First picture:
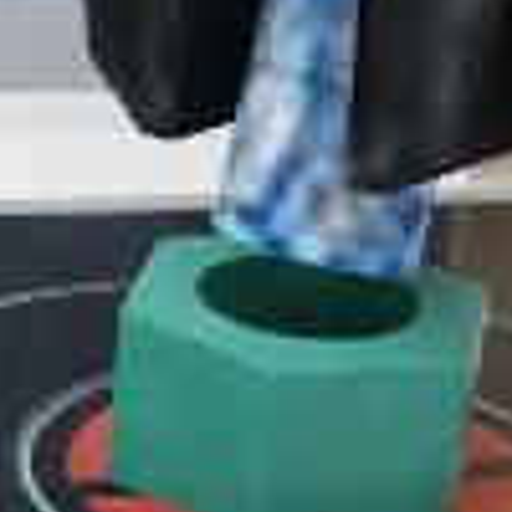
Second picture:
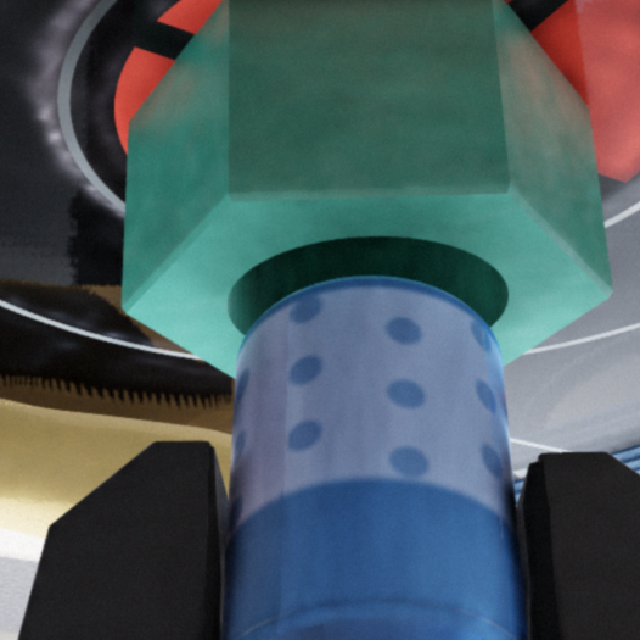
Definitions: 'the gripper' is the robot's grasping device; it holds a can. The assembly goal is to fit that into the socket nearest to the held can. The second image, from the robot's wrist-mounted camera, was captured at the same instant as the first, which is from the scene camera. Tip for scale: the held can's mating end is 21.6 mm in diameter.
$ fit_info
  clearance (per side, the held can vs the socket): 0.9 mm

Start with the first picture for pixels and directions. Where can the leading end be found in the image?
[311, 250]
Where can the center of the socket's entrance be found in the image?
[308, 295]
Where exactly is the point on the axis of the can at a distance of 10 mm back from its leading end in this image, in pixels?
[335, 156]
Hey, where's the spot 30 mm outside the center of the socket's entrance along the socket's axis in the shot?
[337, 19]
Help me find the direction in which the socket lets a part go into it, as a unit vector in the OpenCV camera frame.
[-0.09, 0.93, 0.36]
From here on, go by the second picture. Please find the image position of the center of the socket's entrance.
[367, 305]
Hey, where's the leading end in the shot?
[369, 360]
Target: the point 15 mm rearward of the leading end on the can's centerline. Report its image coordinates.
[371, 513]
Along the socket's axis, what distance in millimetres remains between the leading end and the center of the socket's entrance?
5.0 mm
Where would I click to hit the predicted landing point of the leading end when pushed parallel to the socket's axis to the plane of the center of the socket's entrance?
[366, 306]
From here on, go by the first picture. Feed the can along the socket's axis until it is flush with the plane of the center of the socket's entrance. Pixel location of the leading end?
[307, 295]
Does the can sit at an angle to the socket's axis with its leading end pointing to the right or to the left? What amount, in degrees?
8° left
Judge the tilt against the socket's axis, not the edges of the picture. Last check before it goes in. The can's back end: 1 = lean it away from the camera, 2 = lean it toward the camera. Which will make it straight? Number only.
2
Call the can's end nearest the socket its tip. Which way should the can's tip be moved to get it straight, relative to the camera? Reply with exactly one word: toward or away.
away
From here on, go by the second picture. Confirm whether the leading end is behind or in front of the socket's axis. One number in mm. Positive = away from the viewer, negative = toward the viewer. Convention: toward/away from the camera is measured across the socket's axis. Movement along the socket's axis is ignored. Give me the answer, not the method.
0.1
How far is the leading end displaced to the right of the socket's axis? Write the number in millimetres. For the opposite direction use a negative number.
-0.1
